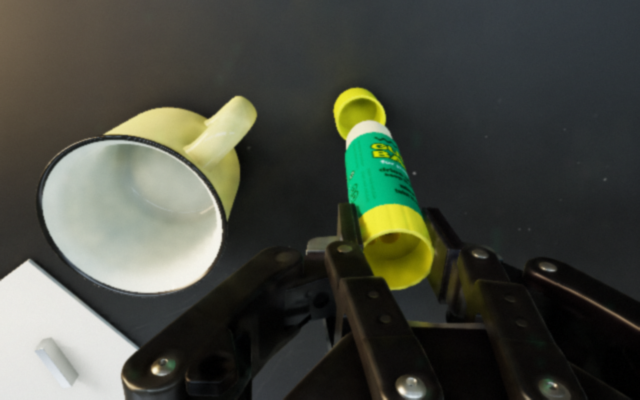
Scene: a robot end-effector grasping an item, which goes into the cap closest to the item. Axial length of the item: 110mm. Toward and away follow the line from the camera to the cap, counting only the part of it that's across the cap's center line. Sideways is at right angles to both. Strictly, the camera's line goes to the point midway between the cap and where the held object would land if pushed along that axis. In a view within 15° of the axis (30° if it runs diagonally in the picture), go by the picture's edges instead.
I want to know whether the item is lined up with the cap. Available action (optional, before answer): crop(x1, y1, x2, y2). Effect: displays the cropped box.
crop(260, 40, 450, 230)
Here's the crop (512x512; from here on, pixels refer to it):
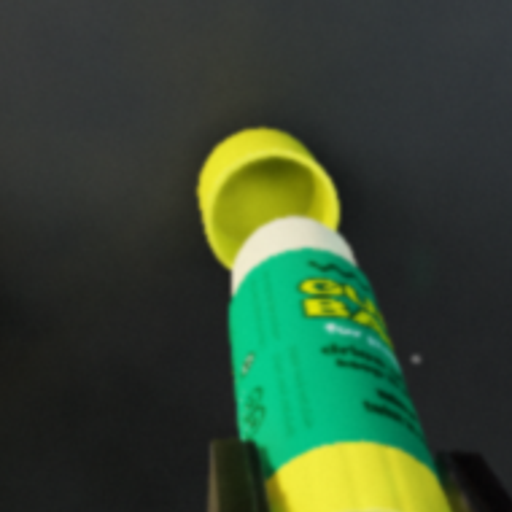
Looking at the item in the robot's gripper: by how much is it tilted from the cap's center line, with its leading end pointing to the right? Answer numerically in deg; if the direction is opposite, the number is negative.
5
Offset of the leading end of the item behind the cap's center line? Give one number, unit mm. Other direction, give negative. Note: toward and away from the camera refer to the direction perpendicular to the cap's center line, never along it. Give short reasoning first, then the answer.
Leading end at x=291, y=268, cap at x=271, y=217
Gap along the axis ≈ 11.8 mm
Pushed straight in, it lands at x=284, y=253
Its miss has a component of 37.9 px away from the viewer
Scale that way ≈ 4.18 px/mm
Offset = 37.9 / 4.18 = 9.1 mm
So: 9.1
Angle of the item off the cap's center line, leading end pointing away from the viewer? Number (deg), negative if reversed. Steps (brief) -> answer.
If it were straight, the item would be seen about 19° from end-on
It's seen about 25° from end-on
Its tail end leans 25 - 19 = 6° away from the viewer, so its leading end points toward the viewer
So: -6
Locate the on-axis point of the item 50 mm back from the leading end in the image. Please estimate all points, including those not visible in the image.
x=316, y=380
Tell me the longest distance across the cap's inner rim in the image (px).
123 px
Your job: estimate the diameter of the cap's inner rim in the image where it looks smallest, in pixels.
116 px
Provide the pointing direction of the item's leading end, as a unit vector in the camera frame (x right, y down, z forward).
[0.01, -0.53, 0.85]
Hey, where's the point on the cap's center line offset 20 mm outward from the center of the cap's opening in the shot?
x=283, y=241
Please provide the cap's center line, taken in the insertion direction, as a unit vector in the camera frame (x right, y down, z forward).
[-0.03, -0.43, 0.90]
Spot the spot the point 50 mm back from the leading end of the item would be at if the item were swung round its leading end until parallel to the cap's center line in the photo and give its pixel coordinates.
x=328, y=350
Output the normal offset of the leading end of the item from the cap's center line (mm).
9.1 mm
